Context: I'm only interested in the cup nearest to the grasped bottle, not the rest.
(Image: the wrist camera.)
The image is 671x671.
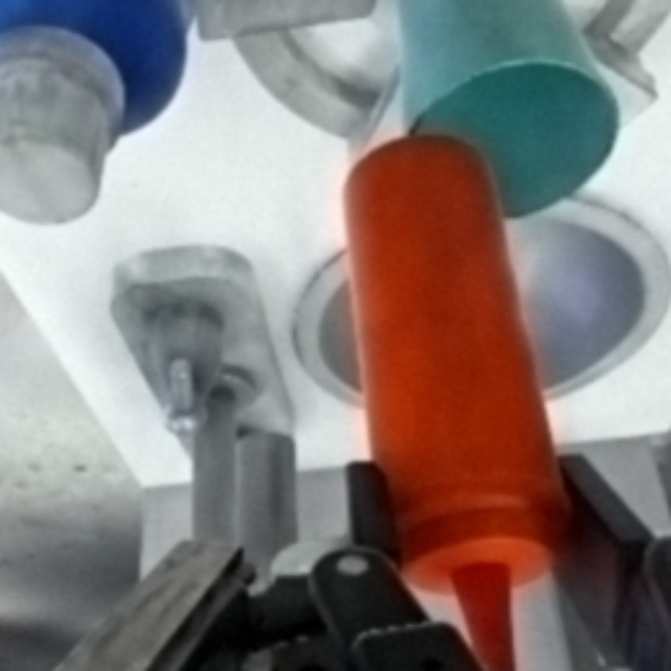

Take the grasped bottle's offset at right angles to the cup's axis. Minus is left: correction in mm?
22.2 mm
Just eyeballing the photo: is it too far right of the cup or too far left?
It's too far left.
